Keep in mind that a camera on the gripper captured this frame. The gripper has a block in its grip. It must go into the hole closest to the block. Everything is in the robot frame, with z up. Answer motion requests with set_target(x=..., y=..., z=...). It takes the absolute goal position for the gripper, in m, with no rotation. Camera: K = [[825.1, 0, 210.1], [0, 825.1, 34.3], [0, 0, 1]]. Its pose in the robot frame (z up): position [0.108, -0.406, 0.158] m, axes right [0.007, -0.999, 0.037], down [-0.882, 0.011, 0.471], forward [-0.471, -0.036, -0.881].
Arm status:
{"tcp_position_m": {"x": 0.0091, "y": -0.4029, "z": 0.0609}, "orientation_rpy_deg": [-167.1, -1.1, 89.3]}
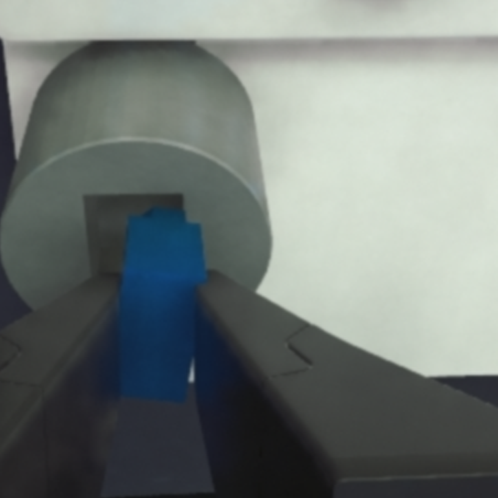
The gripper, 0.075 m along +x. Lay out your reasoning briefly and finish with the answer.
Now at {"x": 0.0091, "y": -0.4029, "z": 0.0609}
Move by {"x": 0.0750, "y": 0.0000, "z": 0.0000}
x: 0.0091 + 0.0750 = 0.0841
y: -0.4029 + 0.0000 = -0.4029
z: 0.0609 + 0.0000 = 0.0609
Answer: set_target(x=0.0841, y=-0.4029, z=0.0609)
